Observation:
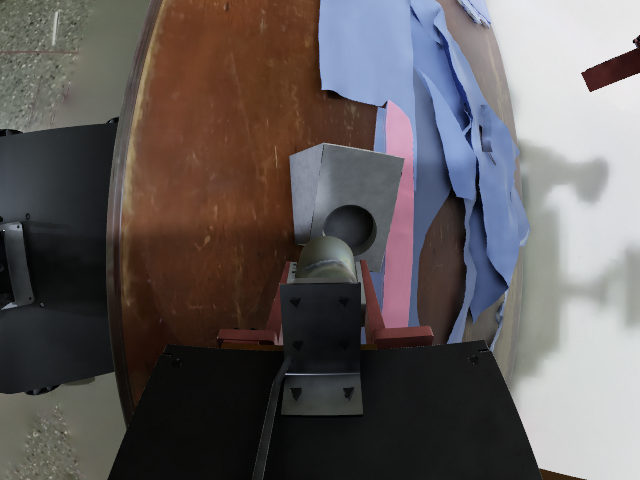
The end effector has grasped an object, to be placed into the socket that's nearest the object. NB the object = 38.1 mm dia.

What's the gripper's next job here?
Swing the object's back end 3° towards the camera, pivoting on its leading end. Move the object 19.0 mm right and 16.6 mm towards the camera. Then push it straight in.
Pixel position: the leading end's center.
(326,260)
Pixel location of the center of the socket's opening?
(349,231)
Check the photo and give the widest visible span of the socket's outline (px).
54
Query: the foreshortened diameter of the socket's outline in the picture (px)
51
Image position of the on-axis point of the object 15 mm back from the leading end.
(326,270)
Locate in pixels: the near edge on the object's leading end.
(322,235)
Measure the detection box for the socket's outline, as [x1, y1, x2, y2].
[322, 204, 376, 256]
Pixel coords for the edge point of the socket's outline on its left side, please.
(322,234)
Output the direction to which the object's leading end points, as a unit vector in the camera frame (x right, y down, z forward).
[0.02, -0.38, 0.92]
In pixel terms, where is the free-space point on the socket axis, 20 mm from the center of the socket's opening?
(352,240)
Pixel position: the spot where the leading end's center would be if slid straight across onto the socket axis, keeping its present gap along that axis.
(350,234)
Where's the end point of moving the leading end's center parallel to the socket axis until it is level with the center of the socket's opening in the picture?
(326,256)
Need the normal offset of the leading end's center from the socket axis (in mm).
25.2
